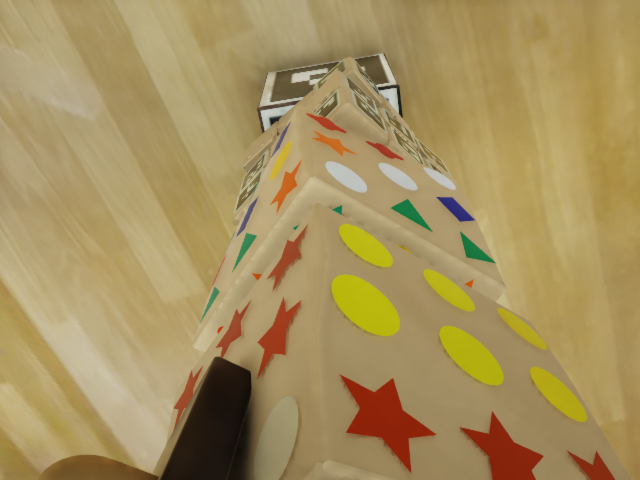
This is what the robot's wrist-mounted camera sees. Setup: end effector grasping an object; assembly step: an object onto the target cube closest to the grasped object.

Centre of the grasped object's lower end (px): (352, 355)
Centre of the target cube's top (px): (345, 322)
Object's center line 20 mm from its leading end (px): (364, 428)
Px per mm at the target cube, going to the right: 4.1
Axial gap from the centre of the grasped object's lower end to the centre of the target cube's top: 18.9 mm
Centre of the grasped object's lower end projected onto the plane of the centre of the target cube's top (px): (347, 303)
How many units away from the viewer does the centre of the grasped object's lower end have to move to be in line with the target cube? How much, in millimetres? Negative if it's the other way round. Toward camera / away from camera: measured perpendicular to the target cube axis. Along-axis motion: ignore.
+5.4
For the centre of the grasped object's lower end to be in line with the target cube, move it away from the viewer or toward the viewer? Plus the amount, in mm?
Away, 5.4 mm
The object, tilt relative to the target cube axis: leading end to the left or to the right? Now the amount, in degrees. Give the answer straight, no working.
Left, 3 degrees
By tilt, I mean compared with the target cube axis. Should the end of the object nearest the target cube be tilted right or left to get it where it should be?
right
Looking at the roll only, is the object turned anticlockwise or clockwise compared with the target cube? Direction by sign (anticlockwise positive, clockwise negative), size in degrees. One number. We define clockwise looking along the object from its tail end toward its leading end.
-1
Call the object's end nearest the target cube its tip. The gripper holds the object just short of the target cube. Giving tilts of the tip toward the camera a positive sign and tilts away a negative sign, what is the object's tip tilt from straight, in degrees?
+3°
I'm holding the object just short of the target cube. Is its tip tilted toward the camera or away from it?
Toward the camera.
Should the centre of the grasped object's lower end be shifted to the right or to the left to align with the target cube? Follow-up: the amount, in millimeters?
Left, 0.9 mm
